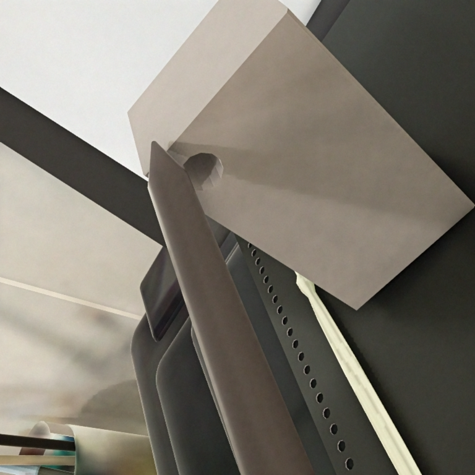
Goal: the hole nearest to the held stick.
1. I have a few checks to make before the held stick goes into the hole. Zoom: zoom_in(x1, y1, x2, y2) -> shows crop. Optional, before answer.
zoom_in(20, 0, 290, 270)
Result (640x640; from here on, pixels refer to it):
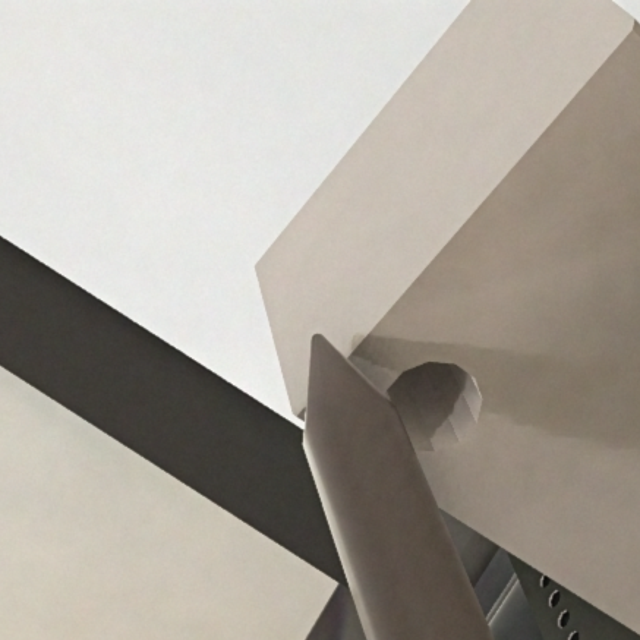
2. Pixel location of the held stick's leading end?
(316, 336)
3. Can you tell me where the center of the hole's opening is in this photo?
(431, 407)
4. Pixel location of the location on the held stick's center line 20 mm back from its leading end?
(368, 474)
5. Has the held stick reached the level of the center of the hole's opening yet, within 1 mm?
yes
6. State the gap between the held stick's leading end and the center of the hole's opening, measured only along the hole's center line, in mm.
0.5 mm
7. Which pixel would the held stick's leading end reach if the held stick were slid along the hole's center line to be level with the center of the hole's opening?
(316, 334)
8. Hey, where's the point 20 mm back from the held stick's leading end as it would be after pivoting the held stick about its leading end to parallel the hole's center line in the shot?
(353, 453)
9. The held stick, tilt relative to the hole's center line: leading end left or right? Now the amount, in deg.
left, 1 degree
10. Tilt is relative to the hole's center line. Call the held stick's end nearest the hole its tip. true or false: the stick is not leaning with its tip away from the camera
true
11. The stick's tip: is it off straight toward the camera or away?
Toward, by 7°.
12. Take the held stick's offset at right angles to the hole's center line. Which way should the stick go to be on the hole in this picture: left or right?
right
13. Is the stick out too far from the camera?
No
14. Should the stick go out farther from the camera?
Yes
